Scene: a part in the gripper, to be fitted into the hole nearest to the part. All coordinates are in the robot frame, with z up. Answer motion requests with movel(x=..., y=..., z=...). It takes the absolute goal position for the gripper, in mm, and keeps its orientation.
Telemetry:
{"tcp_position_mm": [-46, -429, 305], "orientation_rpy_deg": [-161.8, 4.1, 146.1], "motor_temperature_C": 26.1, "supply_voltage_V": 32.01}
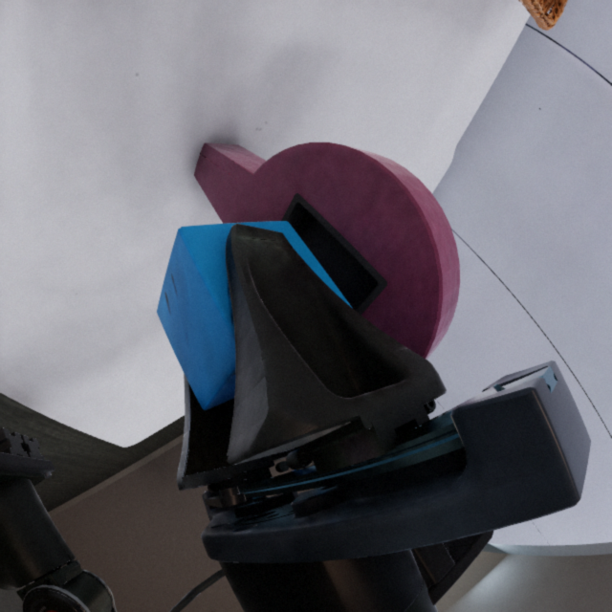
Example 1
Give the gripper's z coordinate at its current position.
305 mm
